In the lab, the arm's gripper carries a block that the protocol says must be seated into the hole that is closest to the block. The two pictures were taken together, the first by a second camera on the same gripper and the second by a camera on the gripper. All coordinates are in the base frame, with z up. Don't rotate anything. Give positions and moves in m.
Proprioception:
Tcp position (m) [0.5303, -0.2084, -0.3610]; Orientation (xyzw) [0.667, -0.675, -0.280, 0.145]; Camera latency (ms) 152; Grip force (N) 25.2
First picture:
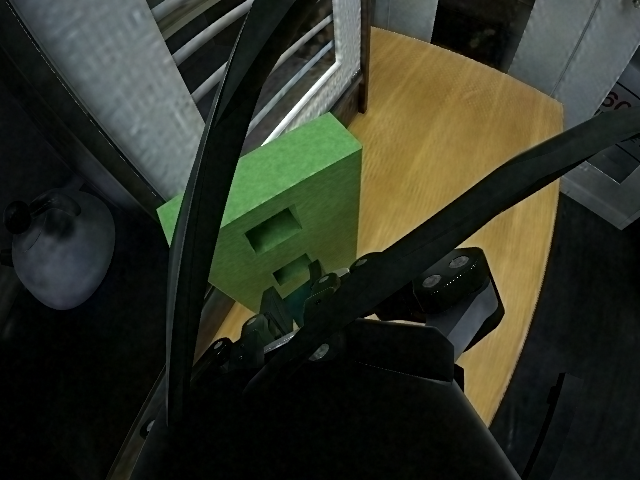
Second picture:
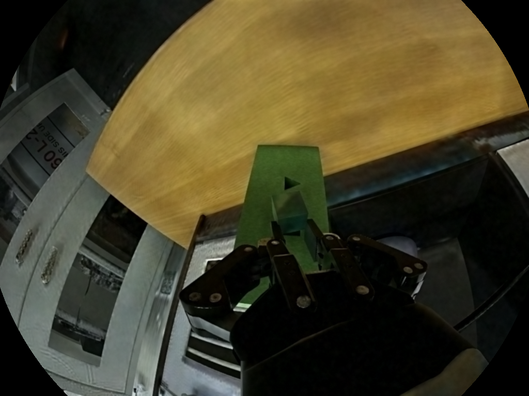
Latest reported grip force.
25.2 N
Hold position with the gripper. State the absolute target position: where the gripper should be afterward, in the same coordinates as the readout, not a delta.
[0.5303, -0.2084, -0.3610]
